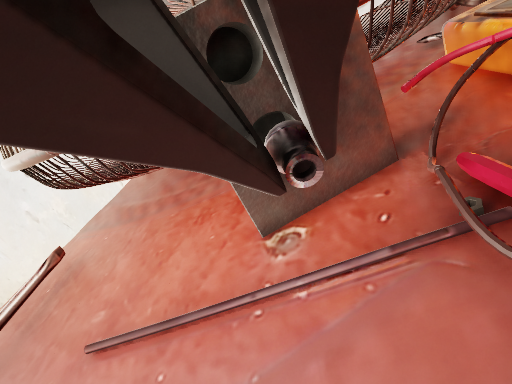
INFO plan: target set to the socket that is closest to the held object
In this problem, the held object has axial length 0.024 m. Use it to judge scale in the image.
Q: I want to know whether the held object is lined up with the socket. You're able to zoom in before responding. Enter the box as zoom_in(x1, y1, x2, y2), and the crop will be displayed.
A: zoom_in(200, 70, 330, 200)
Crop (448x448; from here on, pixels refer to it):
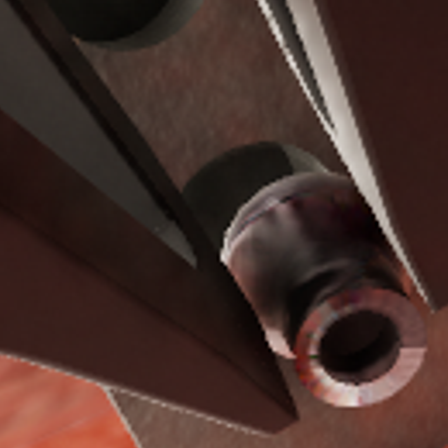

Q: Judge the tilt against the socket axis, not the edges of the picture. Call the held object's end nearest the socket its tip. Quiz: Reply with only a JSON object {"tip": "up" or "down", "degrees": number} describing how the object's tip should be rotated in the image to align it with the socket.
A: {"tip": "down", "degrees": 4}

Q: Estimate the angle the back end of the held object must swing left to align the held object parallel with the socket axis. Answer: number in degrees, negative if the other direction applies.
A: -10

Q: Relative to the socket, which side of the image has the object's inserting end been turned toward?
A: Right
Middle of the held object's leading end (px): [304, 250]
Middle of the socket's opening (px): [256, 231]
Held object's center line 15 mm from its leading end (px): [333, 306]
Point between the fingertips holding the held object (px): [343, 317]
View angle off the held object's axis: 20°
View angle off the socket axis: 21°
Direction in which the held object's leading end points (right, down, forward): [-0.06, -0.45, 0.89]
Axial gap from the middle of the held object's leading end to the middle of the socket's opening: 9.5 mm
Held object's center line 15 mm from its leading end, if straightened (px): [364, 292]
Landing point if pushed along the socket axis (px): [274, 229]
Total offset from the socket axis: 2.0 mm
